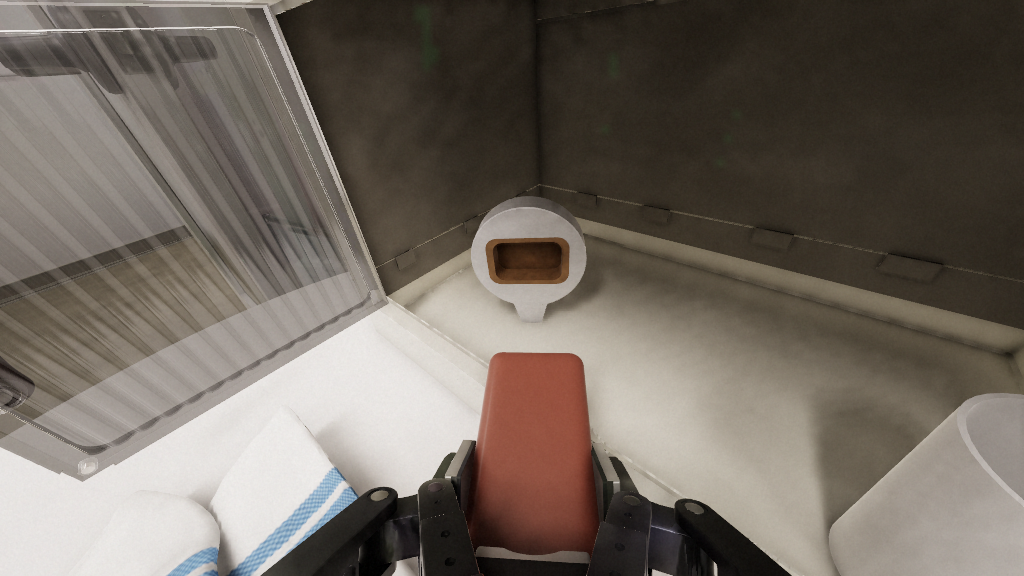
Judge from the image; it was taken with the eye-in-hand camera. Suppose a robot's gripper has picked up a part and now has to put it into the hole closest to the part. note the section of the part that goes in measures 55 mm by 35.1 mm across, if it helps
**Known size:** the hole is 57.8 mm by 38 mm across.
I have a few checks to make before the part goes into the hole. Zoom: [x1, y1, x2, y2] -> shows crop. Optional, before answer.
[350, 30, 880, 560]
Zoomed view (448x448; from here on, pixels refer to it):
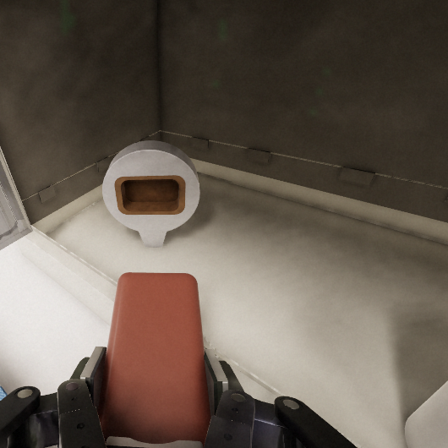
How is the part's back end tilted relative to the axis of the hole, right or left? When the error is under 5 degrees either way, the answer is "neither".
neither
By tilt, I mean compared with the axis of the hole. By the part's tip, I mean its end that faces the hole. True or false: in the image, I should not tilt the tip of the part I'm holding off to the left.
True
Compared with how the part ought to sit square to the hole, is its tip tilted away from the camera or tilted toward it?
Toward it
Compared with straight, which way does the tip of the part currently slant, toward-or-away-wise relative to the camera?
Toward the camera
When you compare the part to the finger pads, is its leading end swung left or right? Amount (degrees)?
right, 1 degree
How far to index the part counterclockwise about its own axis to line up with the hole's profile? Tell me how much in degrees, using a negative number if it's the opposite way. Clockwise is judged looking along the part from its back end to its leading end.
+1
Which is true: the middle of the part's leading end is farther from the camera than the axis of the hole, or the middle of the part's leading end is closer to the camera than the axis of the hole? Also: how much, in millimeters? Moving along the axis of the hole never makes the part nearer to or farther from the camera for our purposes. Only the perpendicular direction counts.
farther, 9.7 mm
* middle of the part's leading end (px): (157, 282)
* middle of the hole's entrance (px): (150, 196)
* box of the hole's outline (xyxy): [119, 178, 179, 211]
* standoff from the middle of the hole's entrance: 99.9 mm
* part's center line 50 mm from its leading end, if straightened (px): (153, 351)
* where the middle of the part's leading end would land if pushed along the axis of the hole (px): (162, 205)
